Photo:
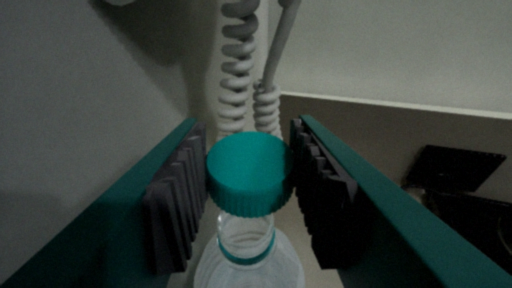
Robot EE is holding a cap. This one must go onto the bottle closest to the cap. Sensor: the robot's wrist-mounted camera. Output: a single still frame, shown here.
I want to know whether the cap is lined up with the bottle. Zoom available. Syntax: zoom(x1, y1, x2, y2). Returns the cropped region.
zoom(120, 68, 340, 288)
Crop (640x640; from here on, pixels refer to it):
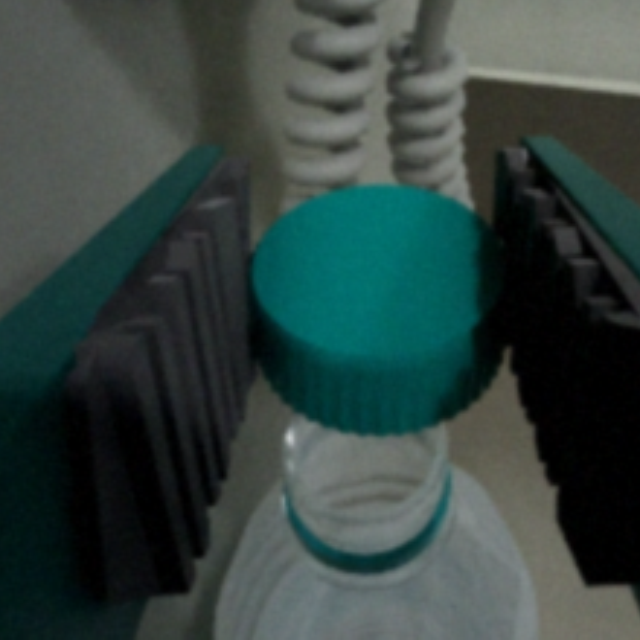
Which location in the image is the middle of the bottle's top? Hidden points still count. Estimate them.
(364, 439)
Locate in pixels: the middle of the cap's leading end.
(381, 326)
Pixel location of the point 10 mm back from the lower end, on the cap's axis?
(379, 268)
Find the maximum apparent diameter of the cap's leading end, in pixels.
251
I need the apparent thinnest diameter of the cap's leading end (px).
192
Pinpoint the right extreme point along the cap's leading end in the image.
(503, 318)
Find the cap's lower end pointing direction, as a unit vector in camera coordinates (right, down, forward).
[0.00, 0.78, 0.62]
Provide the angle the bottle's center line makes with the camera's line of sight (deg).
33
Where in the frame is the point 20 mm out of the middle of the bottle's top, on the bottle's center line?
(358, 362)
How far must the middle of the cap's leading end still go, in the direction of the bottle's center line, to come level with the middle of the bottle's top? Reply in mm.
33 mm
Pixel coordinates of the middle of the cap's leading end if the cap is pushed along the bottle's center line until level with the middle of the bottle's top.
(386, 467)
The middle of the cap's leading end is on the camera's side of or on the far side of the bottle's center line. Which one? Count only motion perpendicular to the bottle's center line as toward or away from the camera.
camera's side
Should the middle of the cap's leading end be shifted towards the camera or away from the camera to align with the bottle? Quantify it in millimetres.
5 mm away
